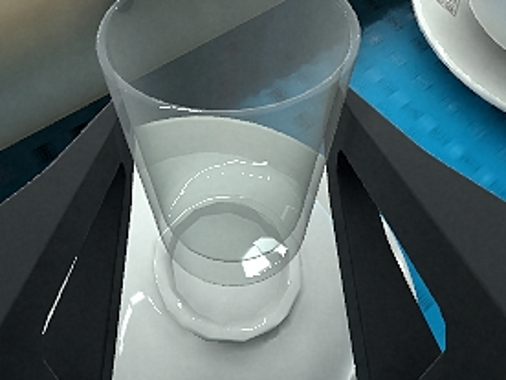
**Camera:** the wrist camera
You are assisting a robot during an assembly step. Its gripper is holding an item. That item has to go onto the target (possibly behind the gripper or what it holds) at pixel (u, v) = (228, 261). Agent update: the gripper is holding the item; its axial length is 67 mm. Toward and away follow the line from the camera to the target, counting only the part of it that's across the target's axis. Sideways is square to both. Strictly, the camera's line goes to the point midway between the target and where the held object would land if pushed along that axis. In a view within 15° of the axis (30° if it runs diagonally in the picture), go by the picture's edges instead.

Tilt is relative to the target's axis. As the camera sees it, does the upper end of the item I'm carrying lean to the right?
No
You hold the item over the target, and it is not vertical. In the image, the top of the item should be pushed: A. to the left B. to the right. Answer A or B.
B
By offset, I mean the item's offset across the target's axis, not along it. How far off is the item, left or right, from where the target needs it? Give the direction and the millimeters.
4 mm left
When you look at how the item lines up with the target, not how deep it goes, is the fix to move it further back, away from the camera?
No
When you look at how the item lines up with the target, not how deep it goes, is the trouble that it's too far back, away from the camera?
Yes
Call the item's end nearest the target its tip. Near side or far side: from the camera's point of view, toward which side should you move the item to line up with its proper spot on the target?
Near side
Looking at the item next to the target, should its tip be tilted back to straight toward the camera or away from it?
Its tip should be tilted back away from the camera.
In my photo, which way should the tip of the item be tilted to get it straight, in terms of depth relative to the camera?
Away from the camera
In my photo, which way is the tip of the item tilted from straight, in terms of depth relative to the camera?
Toward the camera
